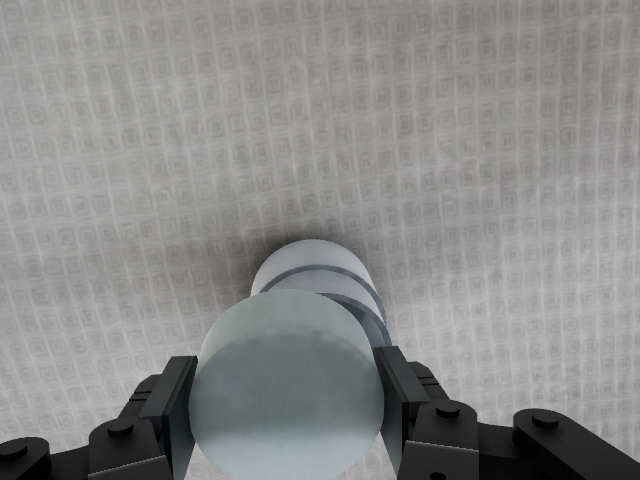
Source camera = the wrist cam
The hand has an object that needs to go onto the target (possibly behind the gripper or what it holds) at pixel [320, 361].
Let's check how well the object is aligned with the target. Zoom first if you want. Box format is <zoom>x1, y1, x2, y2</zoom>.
<zoom>120, 140, 460, 480</zoom>
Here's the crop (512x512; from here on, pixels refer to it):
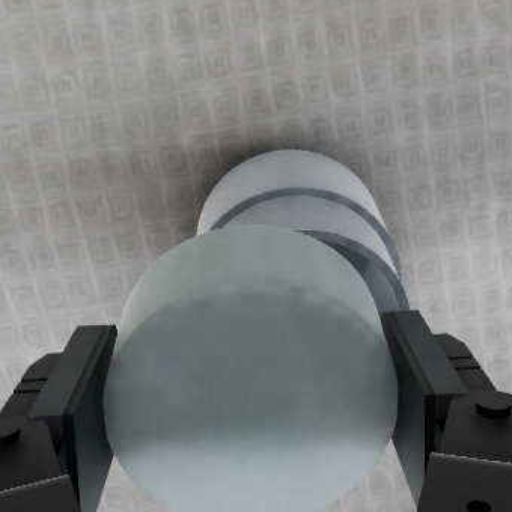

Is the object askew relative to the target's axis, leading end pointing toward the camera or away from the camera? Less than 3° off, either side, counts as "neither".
Toward

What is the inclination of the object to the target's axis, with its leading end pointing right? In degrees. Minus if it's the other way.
0

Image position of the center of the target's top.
[302, 332]

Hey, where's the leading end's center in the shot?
[251, 340]

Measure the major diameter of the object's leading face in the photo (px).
259 px

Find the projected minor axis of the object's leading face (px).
219 px

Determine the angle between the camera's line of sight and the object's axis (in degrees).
34°

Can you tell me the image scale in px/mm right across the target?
4.9

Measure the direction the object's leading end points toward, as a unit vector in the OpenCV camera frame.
[-0.07, -0.35, 0.93]

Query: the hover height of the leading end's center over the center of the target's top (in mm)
3 mm

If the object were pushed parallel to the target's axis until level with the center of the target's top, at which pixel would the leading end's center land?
[251, 333]
